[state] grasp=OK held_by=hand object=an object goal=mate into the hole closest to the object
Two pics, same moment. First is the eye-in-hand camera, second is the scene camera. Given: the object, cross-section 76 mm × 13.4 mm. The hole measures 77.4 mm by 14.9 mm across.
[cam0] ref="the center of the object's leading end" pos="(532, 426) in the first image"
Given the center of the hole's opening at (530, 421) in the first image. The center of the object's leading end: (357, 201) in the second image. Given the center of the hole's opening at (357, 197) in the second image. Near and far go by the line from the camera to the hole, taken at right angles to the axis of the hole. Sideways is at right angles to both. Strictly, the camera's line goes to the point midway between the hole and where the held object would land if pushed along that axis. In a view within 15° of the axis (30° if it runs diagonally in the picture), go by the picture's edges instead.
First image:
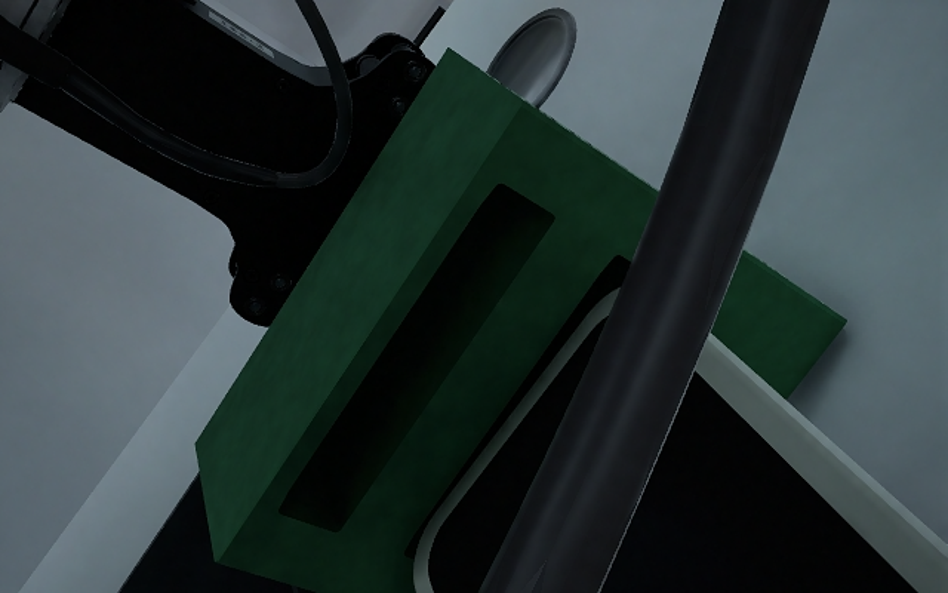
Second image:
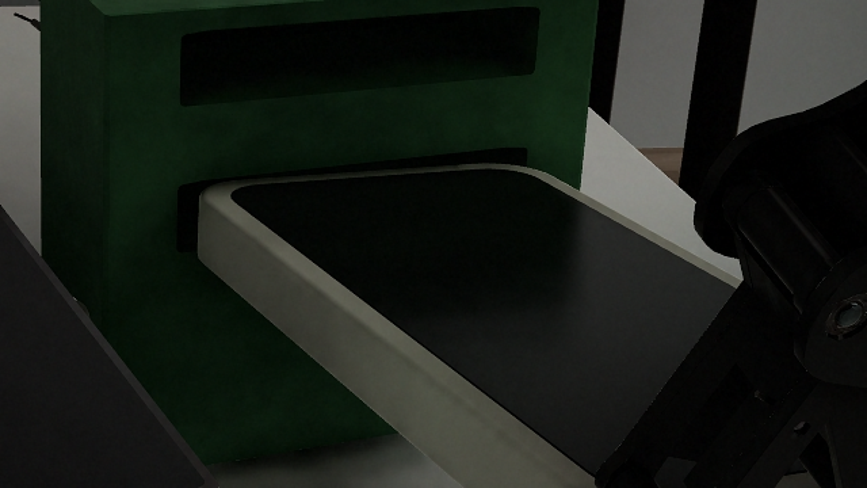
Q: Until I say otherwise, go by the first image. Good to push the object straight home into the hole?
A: Not yet. Swing the object's back end 5 degrees farther from the camera, pivoting on its leading end. Roll it 2 degrees counterclockwise, as seen from its back end. Then push it straight in.
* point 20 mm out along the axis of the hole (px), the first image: (570, 478)
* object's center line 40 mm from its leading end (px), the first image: (607, 546)
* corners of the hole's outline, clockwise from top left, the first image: (615, 252), (666, 283), (455, 572), (400, 554)
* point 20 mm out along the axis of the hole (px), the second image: (399, 234)
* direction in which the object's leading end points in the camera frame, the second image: [-0.44, -0.30, 0.85]
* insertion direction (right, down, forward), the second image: [-0.44, -0.38, 0.82]
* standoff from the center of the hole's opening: 1 mm
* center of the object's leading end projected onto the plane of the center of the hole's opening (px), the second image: (355, 199)
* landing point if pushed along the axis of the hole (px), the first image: (530, 423)
